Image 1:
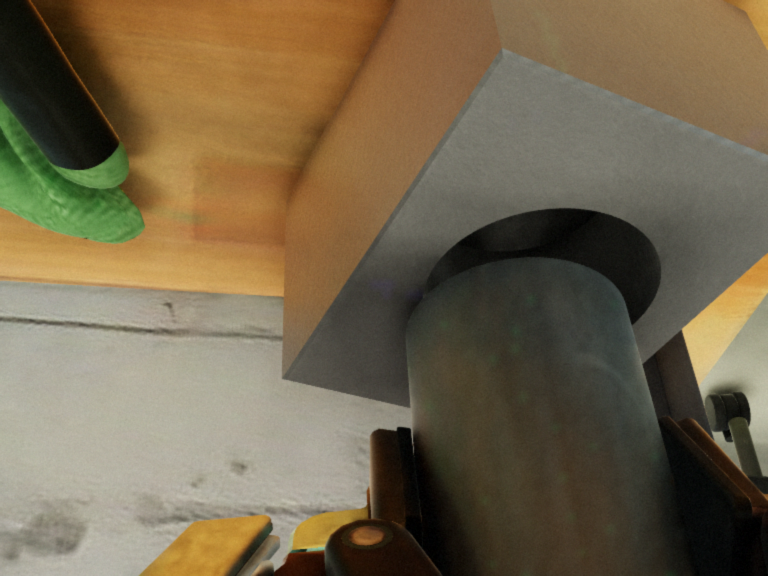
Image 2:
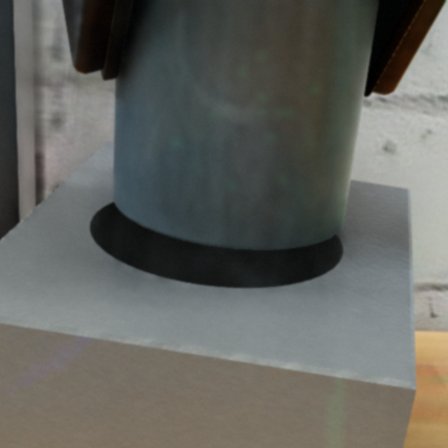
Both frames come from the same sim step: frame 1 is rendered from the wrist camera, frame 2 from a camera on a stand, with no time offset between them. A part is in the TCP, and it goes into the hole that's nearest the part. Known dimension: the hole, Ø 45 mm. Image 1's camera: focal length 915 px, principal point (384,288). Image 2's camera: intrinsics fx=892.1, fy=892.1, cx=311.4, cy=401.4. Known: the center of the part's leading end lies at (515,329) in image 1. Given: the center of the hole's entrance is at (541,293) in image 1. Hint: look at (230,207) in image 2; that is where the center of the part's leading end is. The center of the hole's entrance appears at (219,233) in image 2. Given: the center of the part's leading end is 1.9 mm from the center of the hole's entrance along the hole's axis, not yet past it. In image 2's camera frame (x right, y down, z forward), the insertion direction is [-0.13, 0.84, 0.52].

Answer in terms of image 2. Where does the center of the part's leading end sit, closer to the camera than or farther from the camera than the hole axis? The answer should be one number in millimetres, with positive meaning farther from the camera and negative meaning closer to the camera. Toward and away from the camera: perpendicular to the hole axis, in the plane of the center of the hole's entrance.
+9

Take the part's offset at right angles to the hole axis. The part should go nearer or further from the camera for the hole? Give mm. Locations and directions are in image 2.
Nearer, 9 mm.

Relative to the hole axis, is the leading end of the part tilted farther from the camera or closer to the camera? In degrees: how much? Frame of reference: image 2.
closer, 1.2°

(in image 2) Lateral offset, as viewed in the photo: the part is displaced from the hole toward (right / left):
Right

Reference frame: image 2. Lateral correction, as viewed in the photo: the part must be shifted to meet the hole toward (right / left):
Left

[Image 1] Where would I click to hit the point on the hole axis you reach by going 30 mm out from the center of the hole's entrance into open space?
(570,429)

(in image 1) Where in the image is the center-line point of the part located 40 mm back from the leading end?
(547,520)

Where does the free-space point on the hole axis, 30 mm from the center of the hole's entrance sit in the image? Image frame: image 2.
(233,59)

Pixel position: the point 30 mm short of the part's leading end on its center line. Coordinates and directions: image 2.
(245,37)

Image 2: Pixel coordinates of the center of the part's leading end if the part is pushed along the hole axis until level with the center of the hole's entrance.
(229,216)

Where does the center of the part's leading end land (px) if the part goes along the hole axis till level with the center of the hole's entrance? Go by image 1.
(513,322)

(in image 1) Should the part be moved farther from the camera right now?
No

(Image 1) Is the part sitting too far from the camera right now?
Yes
